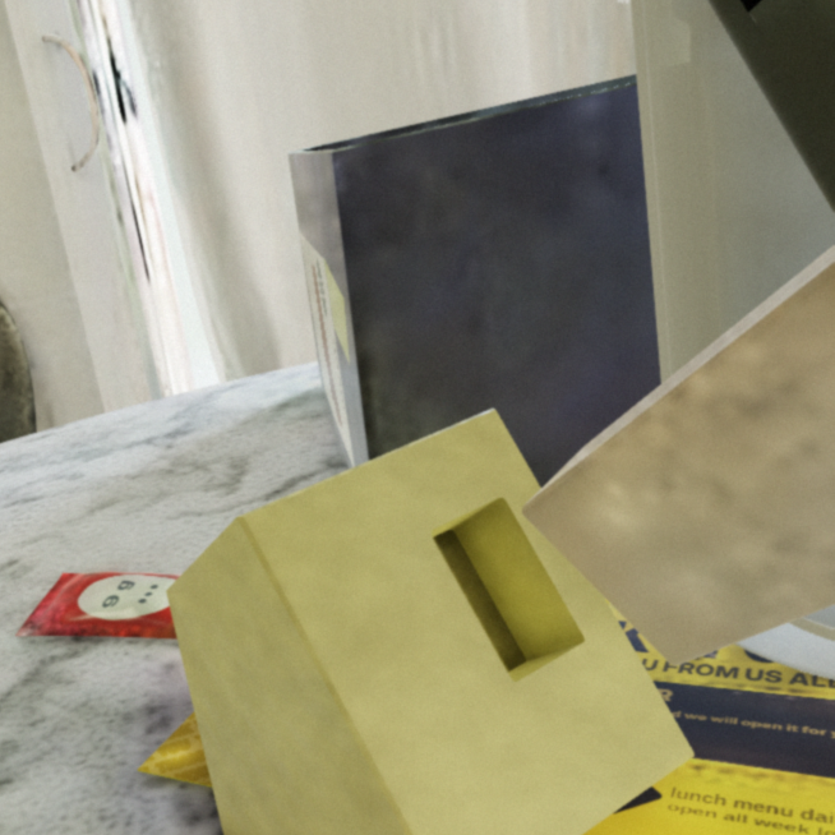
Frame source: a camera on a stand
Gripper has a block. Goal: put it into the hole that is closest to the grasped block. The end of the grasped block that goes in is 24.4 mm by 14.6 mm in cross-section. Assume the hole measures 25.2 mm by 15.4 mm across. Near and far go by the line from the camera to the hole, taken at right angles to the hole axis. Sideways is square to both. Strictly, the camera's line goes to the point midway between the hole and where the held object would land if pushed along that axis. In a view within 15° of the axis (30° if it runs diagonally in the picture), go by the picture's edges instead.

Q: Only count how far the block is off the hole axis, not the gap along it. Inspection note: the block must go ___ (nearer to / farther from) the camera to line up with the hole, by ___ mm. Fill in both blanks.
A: Farther from, 8.0 mm

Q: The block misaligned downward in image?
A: Yes

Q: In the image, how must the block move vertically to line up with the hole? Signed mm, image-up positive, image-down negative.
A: +2.4 mm

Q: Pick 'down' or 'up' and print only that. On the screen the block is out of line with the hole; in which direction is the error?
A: down

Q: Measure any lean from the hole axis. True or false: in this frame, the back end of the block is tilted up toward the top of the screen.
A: True

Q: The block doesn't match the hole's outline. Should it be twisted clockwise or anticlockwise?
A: clockwise

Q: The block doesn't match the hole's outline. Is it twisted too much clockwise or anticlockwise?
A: anticlockwise

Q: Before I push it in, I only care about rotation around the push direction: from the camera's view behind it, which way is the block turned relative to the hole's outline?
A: Counterclockwise

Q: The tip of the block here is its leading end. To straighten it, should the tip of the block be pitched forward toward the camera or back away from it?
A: The tip should be pitched forward toward the camera.

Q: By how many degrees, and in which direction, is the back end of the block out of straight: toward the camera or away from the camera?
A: 3°, toward the camera

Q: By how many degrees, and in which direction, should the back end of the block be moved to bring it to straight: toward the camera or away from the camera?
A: 3°, away from the camera
